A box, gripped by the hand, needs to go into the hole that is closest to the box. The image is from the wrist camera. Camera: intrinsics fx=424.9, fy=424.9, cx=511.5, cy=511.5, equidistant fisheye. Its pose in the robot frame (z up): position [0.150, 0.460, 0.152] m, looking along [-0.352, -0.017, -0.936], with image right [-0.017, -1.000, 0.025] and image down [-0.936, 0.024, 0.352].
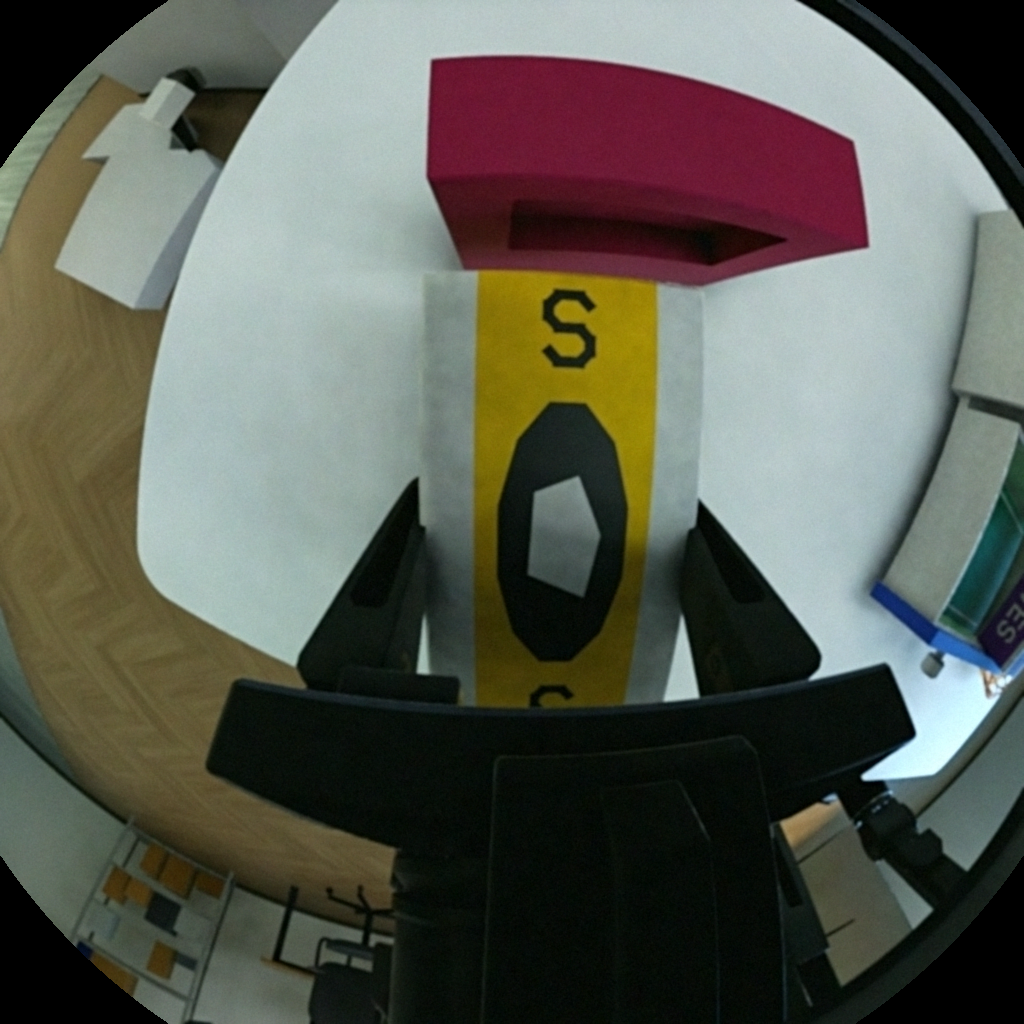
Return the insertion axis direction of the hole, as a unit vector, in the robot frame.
[1.00, 0.00, 0.00]
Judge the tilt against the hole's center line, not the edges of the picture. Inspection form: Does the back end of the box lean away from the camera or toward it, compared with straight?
The back end leans 8° toward the camera.
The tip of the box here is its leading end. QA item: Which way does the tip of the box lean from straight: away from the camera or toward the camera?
The tip leans 8° away from the camera.
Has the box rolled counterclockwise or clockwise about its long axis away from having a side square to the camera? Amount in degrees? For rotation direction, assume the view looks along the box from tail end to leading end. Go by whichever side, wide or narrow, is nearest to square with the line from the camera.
Clockwise, 6°
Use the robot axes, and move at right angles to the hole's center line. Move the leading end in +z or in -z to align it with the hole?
+z
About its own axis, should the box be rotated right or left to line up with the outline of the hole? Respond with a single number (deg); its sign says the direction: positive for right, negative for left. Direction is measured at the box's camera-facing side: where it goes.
2
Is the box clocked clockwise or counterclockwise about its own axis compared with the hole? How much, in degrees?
Counterclockwise, 2°
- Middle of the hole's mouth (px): (637, 236)
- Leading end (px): (559, 297)
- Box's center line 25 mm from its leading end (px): (558, 383)
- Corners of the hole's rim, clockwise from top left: (512, 199), (790, 240), (710, 266), (507, 250)
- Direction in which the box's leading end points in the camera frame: [0.02, -0.98, -0.21]
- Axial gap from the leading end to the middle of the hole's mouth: 19.2 mm
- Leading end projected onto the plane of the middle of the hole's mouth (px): (558, 233)
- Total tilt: 8°
